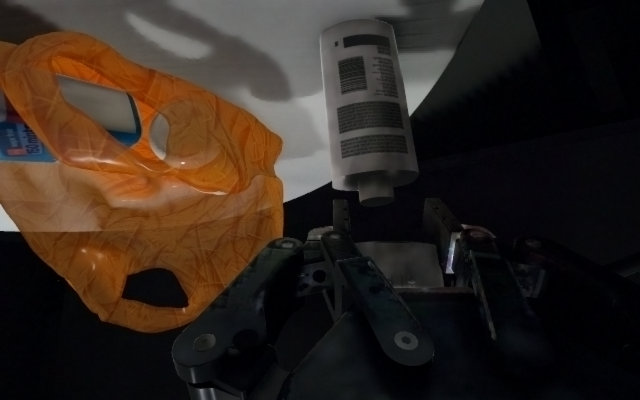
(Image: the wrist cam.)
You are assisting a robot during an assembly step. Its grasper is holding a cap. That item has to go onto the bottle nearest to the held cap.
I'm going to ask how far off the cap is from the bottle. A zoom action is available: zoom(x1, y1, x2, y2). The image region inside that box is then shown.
zoom(300, 130, 450, 280)
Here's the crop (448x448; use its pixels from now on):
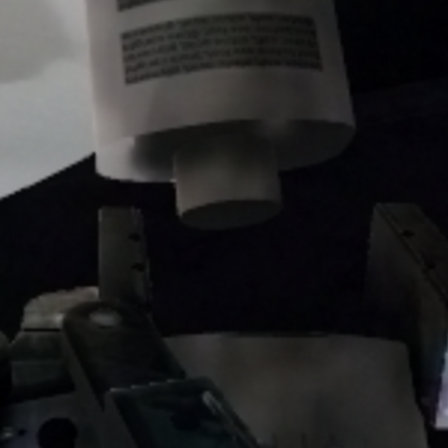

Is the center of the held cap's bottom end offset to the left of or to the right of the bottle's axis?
right

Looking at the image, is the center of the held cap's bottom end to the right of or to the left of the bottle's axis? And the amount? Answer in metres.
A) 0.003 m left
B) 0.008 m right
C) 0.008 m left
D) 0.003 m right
D

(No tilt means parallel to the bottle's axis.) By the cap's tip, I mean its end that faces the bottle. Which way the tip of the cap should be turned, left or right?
It should be turned to the left.

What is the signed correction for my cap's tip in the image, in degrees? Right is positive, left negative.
-3°

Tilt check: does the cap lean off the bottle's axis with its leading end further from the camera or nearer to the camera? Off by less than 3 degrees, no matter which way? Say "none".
further
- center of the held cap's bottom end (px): (265, 357)
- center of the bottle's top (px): (230, 214)
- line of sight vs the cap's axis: 74 degrees
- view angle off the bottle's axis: 74 degrees
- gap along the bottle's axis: 0.025 m
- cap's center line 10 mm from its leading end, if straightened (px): (274, 418)
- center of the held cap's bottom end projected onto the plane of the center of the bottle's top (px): (246, 213)
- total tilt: 9 degrees
